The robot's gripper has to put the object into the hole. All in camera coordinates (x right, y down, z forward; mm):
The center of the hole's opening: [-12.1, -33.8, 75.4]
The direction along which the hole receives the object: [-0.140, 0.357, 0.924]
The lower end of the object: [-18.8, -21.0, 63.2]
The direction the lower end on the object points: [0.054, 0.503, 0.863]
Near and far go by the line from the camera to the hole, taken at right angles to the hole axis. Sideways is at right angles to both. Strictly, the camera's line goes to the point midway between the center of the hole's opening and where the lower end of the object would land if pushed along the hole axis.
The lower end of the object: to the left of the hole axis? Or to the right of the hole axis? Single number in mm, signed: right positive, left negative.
-9.9
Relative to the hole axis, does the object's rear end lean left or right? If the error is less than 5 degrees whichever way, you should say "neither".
left
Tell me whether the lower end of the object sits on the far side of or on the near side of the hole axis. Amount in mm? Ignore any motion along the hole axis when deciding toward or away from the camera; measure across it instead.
near side, 15.0 mm
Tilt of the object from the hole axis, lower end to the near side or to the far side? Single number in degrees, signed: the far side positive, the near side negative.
-11
